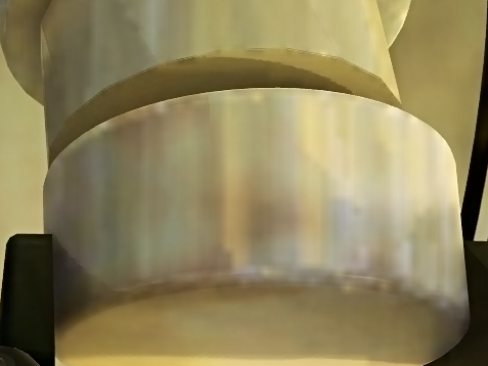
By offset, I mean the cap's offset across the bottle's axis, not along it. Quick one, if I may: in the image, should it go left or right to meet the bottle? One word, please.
left

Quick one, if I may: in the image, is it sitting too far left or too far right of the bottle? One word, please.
right

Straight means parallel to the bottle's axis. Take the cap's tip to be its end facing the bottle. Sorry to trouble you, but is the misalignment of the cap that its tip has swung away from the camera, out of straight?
No

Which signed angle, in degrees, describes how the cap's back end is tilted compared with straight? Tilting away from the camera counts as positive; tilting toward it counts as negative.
+5°

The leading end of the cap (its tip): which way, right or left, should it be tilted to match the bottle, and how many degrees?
Left, 5°

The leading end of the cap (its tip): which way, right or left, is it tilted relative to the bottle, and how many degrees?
Right, 5°
